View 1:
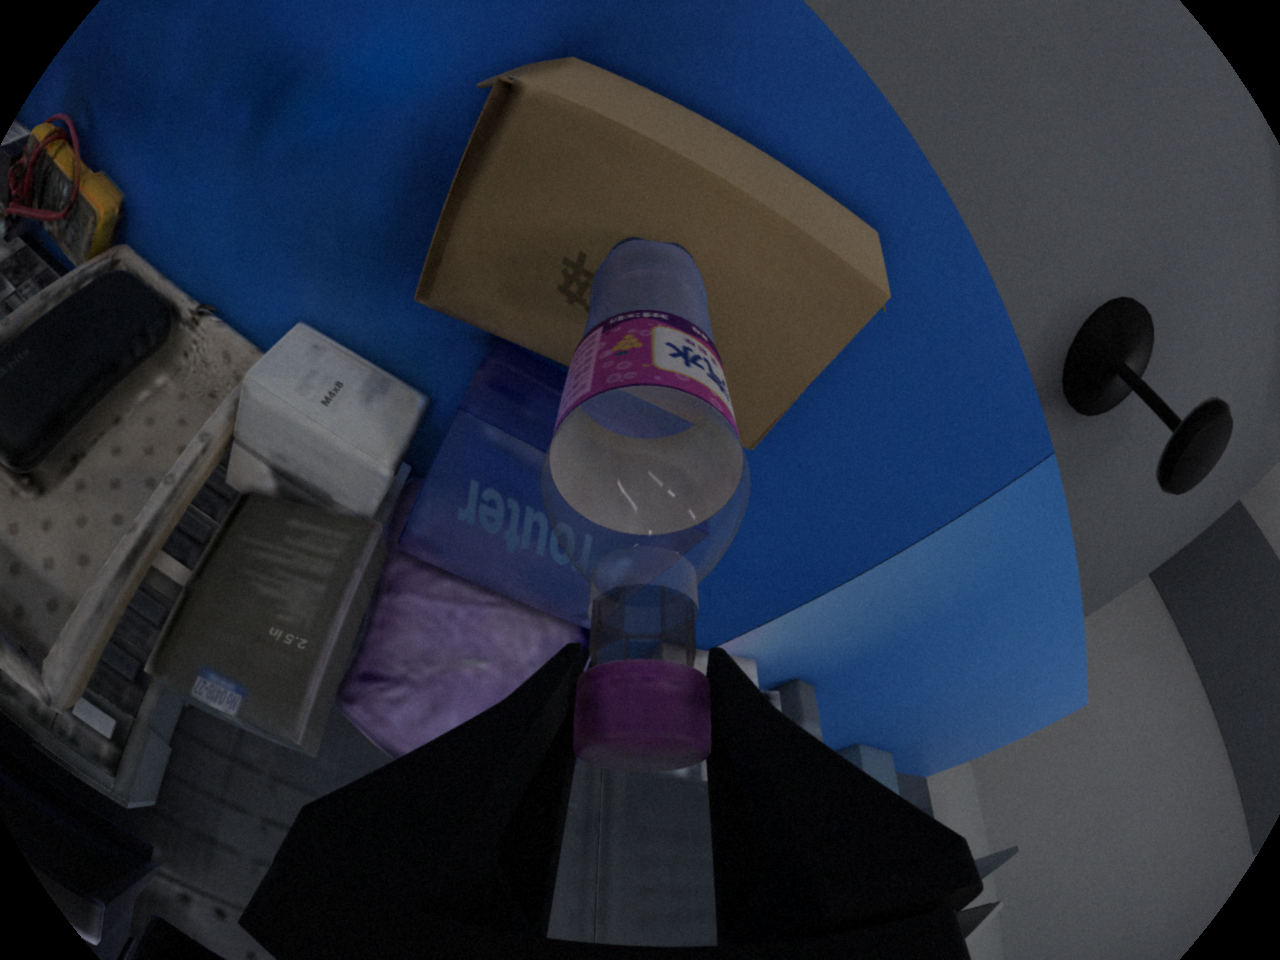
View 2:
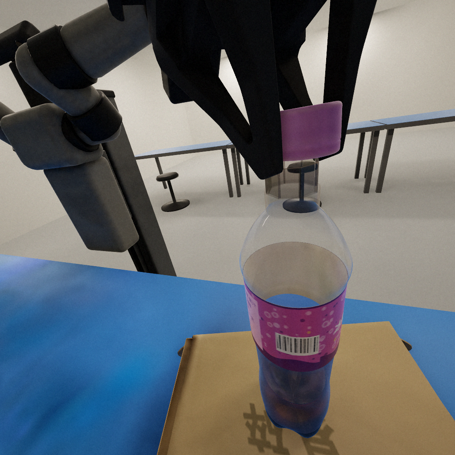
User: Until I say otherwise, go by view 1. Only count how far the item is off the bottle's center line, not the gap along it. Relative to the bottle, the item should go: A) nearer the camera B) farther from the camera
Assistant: A
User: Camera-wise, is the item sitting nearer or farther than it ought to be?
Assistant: farther
